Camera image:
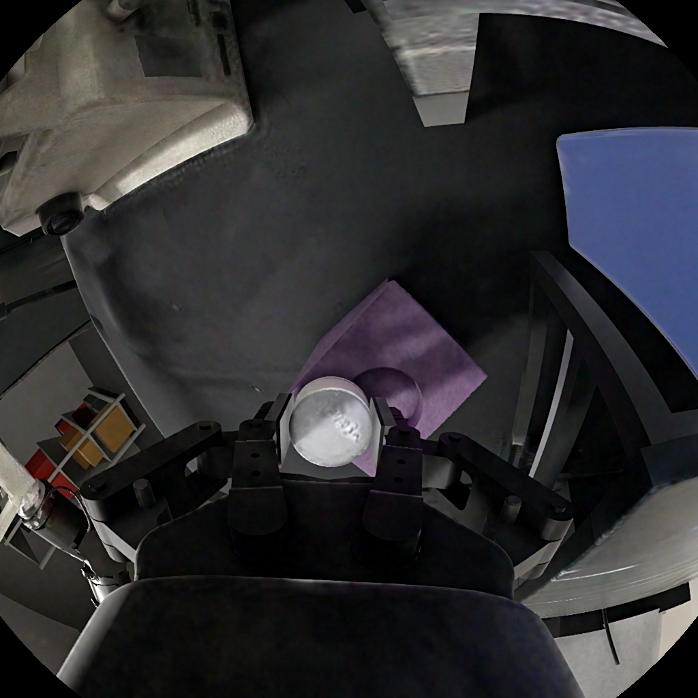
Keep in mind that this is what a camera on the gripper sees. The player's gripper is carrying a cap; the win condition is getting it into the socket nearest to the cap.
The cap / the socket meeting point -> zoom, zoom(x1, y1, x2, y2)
zoom(160, 310, 420, 570)
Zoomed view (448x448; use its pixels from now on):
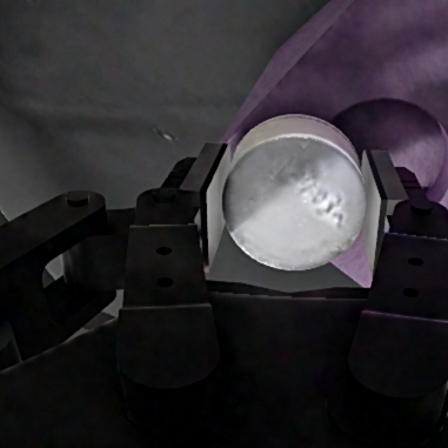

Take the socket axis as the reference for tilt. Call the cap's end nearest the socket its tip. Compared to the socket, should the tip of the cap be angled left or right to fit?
Right.

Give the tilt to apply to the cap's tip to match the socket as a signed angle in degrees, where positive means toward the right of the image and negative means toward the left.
+3.8°

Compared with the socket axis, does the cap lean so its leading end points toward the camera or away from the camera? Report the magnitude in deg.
Away, 3.4°

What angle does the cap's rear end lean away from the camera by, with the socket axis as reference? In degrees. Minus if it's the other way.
-3.4

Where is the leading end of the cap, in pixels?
[295, 179]

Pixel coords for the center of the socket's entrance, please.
[382, 168]

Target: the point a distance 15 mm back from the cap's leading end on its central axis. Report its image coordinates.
[295, 196]

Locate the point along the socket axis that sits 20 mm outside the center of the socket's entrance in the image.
[388, 194]

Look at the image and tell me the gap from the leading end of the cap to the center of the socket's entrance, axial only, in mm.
3.6 mm

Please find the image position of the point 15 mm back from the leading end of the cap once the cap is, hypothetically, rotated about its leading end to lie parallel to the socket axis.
[291, 199]

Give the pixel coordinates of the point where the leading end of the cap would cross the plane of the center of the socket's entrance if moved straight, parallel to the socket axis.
[296, 174]

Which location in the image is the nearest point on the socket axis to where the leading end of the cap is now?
[383, 172]

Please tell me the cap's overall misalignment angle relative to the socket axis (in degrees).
5.1°
